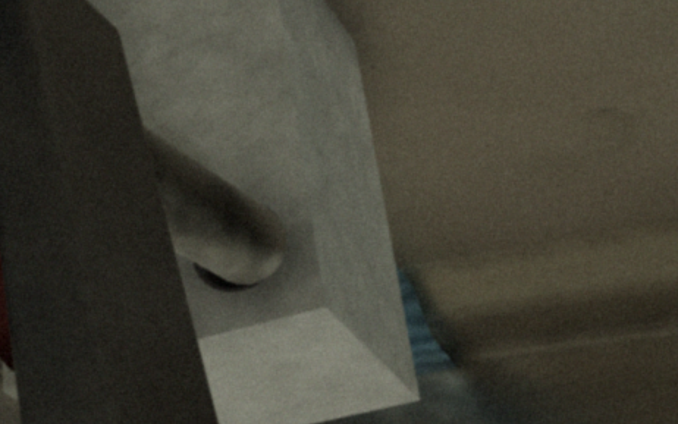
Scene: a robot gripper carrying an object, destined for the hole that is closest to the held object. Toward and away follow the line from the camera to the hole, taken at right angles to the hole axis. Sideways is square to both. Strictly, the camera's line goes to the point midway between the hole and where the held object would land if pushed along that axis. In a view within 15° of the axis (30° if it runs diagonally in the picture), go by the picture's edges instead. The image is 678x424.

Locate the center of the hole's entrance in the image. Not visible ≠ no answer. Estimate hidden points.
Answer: [238, 246]
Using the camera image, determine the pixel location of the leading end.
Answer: [254, 248]
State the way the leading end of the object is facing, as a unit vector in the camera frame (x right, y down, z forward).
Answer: [0.56, 0.36, 0.75]
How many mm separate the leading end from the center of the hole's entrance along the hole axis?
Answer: 4.9 mm
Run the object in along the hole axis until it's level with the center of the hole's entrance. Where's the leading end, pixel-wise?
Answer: [269, 263]
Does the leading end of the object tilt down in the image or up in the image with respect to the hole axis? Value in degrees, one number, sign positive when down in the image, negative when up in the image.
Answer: -7
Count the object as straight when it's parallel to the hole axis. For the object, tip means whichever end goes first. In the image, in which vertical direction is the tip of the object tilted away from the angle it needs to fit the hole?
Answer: Up
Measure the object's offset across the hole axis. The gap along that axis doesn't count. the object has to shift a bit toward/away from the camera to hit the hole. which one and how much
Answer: away, 5.1 mm
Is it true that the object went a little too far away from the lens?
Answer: No
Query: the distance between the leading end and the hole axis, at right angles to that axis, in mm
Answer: 5.2
